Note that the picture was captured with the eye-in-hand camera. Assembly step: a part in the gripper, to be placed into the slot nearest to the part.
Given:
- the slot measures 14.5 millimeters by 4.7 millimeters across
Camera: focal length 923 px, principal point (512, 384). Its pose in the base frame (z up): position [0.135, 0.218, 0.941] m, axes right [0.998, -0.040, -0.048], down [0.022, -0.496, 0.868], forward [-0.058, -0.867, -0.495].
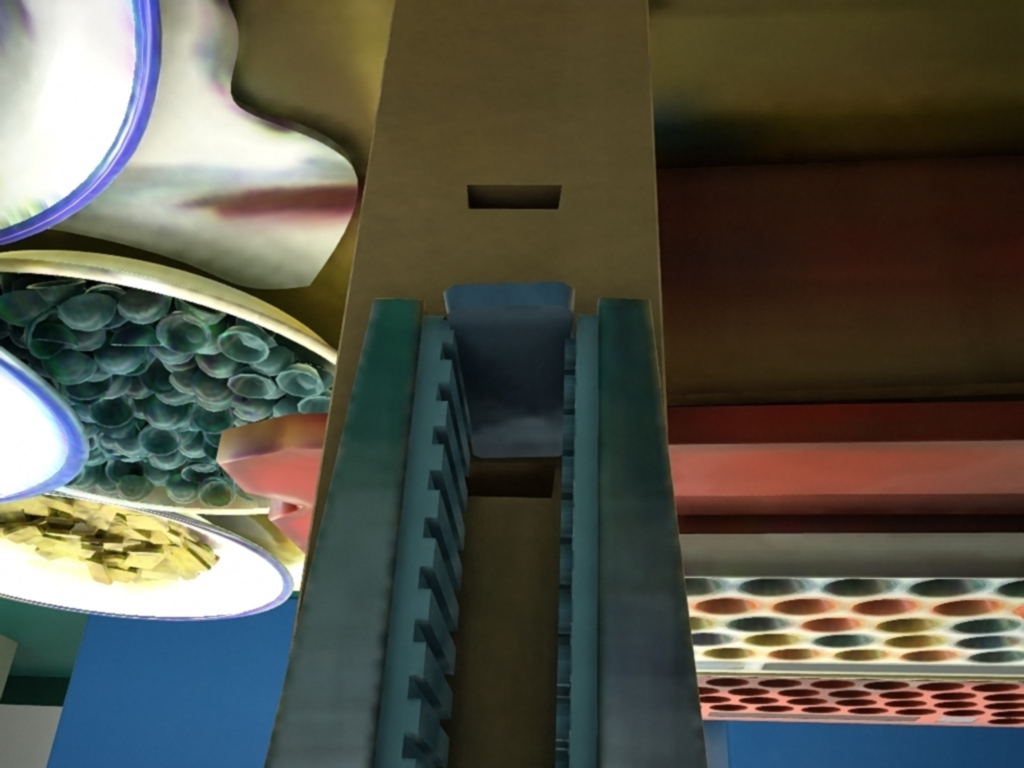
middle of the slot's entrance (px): (498, 479)
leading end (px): (519, 450)
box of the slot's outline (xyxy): [442, 461, 555, 498]
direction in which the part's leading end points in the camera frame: [0.04, 0.47, 0.88]
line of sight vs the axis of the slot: 24 degrees
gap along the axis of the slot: 5 mm
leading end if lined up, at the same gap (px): (496, 463)
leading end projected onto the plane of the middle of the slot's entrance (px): (521, 466)
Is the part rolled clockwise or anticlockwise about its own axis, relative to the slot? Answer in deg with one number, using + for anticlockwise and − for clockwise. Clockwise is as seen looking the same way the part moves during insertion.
3
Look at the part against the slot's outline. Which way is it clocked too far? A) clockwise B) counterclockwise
B
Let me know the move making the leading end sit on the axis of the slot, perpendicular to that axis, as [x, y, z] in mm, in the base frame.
[-2.8, 0.0, 1.9]
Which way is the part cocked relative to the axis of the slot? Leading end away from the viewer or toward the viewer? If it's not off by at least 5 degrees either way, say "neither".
neither
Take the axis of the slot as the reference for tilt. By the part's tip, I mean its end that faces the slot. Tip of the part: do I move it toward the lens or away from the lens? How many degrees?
Toward the lens, 2°
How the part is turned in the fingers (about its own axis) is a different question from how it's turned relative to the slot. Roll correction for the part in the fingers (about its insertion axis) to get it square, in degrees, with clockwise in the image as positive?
3°
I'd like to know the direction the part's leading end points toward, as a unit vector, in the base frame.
[0.00, -1.00, -0.03]
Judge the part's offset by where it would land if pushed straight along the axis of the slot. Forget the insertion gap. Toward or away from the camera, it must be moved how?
Toward the camera
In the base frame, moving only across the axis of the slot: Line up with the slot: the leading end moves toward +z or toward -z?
+z
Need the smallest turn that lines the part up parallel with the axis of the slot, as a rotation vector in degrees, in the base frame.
[-2, 0, 0]
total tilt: 2 degrees
